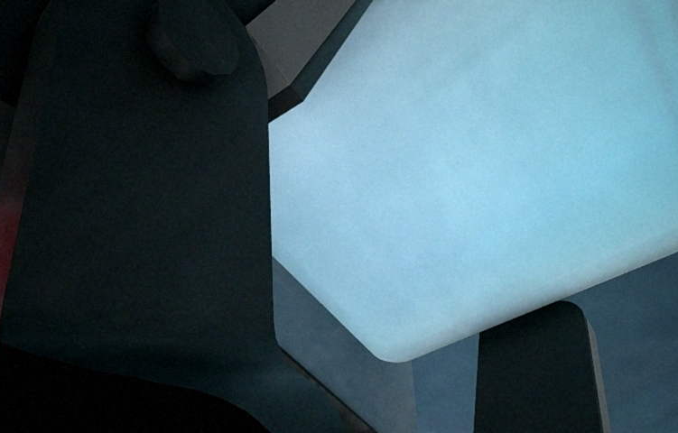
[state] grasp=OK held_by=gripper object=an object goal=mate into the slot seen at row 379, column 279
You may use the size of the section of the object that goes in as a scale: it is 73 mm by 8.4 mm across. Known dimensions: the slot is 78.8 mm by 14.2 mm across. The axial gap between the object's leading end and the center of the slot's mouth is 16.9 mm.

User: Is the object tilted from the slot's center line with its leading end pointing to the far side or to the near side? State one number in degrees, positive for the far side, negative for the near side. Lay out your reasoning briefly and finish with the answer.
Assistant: If it were straight, the object would be seen about 60° from end-on
It's seen about 60° from end-on
Its back end leans 60 - 60 = 0°
Answer: 0
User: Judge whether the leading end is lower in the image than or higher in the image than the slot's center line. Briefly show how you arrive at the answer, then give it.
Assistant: Leading end at (296, 275), slot at (279, 379)
Gap along the axis ≈ 16.9 mm
Pushed straight in, it lands at (240, 306)
Its miss has a component of 83.1 px toward the top of the picture
Scale that way ≈ 4.42 px/mm
Offset = 83.1 / 4.42 = 18.8 mm
Answer: Higher
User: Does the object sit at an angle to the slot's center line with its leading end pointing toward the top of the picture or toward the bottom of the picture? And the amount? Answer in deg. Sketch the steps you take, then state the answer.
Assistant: Leading end at (296, 275)
50 mm back along its center line: (514, 152)
If it were straight, that would be at (514, 153)
The difference has a component of 1.2 px toward the top of the picture
At about 5.7 px/mm, that's 1.2 / 5.7 = 0.2 mm
Its back end leans asin(0.2 / 50) = 0° that way
Answer: 0°
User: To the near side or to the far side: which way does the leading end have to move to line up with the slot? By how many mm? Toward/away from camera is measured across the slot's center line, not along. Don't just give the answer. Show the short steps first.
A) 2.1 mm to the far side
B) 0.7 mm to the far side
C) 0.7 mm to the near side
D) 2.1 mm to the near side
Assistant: Leading end at (296, 275), slot at (279, 379)
Gap along the axis ≈ 16.9 mm
Pushed straight in, it lands at (240, 306)
Its miss has a component of 5.9 px to the near side
Scale that way ≈ 2.79 px/mm
Offset = 5.9 / 2.79 = 2.1 mm
Answer: A
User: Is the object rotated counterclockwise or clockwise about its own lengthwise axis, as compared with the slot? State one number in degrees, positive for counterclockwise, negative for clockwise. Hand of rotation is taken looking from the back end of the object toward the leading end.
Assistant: 1
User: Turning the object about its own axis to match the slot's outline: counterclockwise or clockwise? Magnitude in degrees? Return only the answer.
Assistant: 1° clockwise
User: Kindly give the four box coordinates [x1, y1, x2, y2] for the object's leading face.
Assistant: [180, 162, 382, 360]
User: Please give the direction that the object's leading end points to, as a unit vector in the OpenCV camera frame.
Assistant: [-0.80, 0.48, 0.37]
